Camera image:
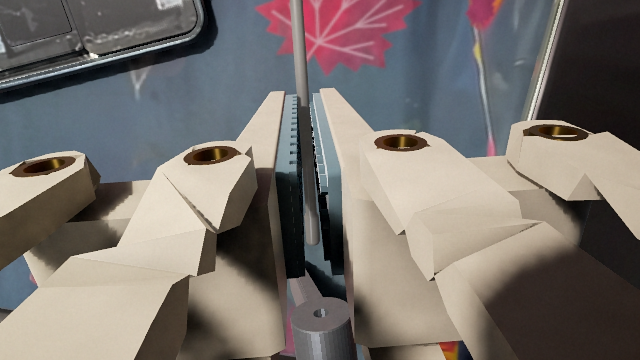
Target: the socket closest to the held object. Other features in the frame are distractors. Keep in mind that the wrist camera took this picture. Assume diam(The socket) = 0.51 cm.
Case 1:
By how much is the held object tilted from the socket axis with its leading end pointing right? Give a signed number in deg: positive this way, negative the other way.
-3
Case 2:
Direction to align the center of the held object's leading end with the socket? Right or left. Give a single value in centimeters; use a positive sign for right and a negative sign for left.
-0.06
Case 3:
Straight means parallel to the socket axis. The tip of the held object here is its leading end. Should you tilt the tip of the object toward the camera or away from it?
toward
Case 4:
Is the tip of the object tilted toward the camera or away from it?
away
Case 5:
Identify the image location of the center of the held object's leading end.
x=313, y=243
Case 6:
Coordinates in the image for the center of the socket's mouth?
x=321, y=313
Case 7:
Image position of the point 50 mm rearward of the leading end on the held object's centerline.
x=301, y=73
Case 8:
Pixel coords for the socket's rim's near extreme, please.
x=321, y=317
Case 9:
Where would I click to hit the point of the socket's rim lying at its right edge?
x=328, y=311
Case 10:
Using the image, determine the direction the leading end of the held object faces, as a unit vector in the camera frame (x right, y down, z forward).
[0.06, 0.96, 0.28]
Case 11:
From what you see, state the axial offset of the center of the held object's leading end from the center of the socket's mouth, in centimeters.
2.37 cm
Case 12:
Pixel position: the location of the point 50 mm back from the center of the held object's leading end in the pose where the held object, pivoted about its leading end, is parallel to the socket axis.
x=291, y=75
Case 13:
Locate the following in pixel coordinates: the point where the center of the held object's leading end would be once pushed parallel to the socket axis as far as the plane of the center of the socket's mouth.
x=322, y=312
